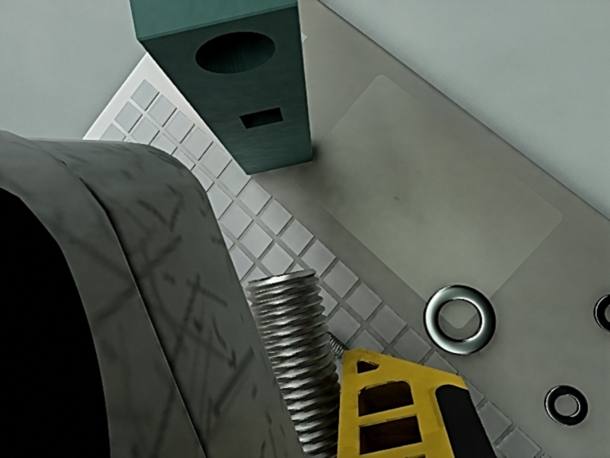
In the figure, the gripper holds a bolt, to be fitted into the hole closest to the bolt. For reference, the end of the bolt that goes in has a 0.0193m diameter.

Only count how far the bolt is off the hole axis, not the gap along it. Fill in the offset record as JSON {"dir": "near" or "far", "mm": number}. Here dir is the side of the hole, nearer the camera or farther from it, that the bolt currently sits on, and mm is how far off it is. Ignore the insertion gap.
{"dir": "near", "mm": 2.8}
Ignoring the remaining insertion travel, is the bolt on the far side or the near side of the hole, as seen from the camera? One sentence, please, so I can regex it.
It is on the near side.
